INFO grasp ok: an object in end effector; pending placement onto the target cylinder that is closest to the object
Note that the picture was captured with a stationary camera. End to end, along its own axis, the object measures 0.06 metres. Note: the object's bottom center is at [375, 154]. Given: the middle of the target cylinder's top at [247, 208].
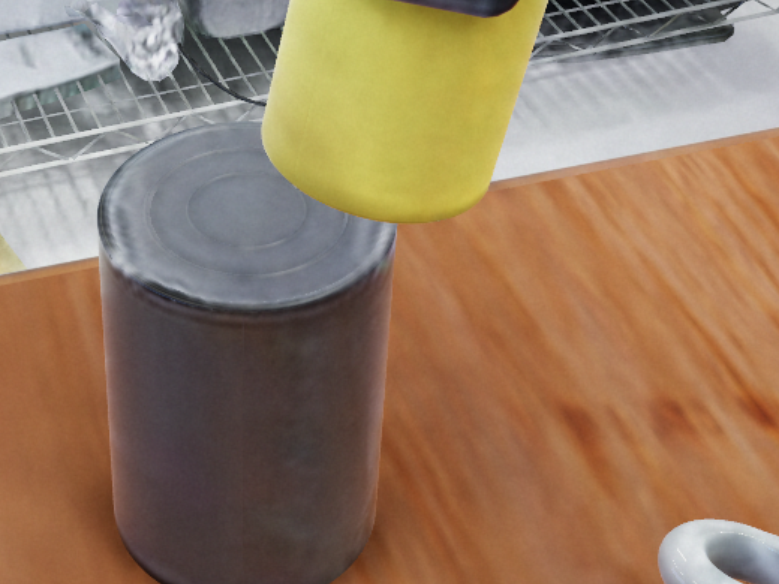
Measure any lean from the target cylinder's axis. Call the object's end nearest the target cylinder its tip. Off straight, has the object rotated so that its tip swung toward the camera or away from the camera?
Toward the camera
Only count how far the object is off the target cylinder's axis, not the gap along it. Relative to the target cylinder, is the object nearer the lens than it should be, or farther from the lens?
Nearer
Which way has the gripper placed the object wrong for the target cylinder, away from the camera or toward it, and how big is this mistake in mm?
Toward the camera, 18.1 mm.
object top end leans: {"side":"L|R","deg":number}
{"side":"R","deg":10}
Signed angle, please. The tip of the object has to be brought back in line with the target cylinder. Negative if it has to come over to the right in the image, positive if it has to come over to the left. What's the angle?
-10°
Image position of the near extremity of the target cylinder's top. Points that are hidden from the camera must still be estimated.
[239, 311]
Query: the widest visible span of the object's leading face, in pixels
234 px
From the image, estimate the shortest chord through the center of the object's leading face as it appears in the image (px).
127 px
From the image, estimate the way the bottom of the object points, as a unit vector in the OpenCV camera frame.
[-0.19, 0.83, 0.52]
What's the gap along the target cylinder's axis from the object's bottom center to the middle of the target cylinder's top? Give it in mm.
24.1 mm
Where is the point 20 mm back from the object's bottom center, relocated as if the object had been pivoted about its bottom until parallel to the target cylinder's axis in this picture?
[383, 21]
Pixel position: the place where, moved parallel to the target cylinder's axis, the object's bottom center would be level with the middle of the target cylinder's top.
[366, 297]
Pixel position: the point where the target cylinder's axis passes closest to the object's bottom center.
[248, 69]
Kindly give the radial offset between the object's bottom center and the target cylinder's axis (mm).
24.8 mm
